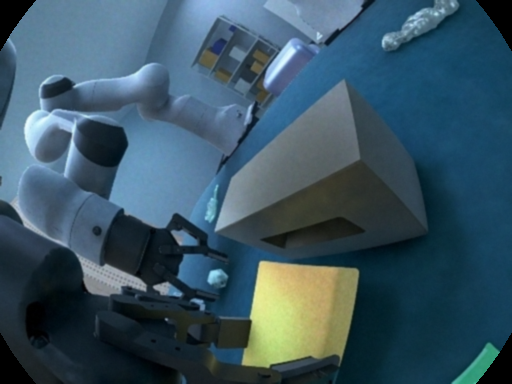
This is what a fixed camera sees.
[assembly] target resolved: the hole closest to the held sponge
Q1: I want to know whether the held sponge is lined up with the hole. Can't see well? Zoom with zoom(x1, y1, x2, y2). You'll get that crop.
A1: zoom(220, 174, 430, 384)
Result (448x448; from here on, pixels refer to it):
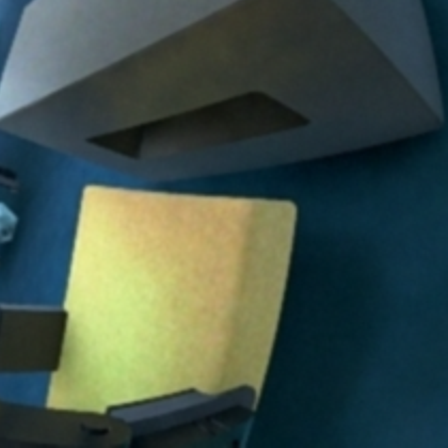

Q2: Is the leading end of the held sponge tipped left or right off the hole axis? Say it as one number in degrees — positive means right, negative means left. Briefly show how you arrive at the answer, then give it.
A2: Leading end at [175, 194]
50 mm back along its center line: [147, 364]
If it were straight, that would be at [140, 372]
The difference has a component of 5.1 px right
At about 3.74 px/mm, that's 5.1 / 3.74 = 1.4 mm
Its back end leans asin(1.4 / 50) = 2° that way, so its leading end points left
So: -2

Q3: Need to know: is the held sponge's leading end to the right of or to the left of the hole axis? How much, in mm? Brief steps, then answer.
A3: Leading end at [175, 194], hole at [182, 135]
Gap along the axis ≈ 17.4 mm
Pushed straight in, it lands at [183, 135]
Its miss has a component of 0.7 px right
Scale that way ≈ 3.46 px/mm
Offset = 0.7 / 3.46 = 0.2 mm
So: right, 0.2 mm

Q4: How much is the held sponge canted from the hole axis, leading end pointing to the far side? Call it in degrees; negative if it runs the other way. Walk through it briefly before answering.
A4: If it were straight, the held sponge would be seen about 79° from end-on
It's seen about 89° from end-on
Its back end leans 89 - 79 = 10° to the far side, so its leading end points to the near side
So: -10
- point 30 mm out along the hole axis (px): [167, 239]
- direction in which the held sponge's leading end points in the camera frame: [0.15, -0.93, 0.34]
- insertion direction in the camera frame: [0.21, -0.85, 0.48]
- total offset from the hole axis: 0.2 mm
